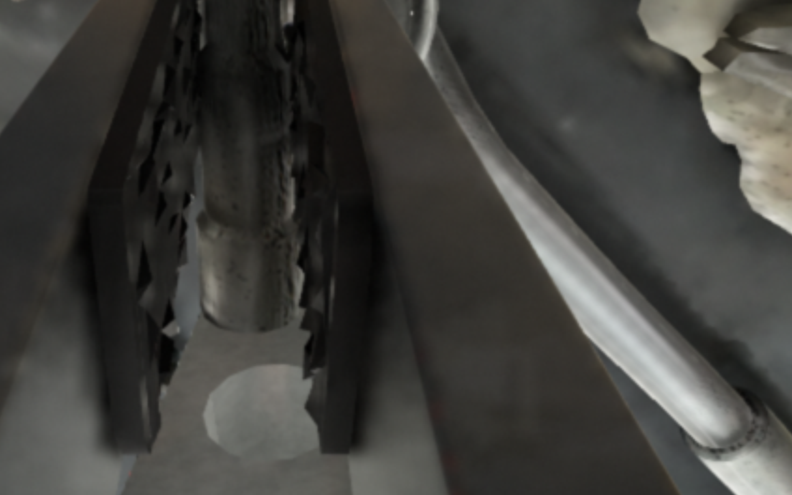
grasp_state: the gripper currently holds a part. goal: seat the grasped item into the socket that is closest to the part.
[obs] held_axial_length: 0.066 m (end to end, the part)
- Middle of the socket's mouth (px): (272, 408)
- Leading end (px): (250, 304)
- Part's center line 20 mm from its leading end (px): (246, 173)
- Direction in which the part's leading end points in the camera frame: [0.02, 0.89, 0.46]
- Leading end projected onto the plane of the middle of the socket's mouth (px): (260, 383)
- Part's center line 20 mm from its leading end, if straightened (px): (234, 173)
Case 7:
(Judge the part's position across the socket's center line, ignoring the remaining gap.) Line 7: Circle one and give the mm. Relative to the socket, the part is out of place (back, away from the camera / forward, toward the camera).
Back, away from the camera, 5.2 mm
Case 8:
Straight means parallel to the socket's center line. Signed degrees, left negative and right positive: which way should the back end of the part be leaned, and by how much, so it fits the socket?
-4°
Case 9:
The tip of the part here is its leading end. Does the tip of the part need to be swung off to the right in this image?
Yes.
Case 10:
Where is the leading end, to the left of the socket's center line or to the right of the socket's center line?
Left
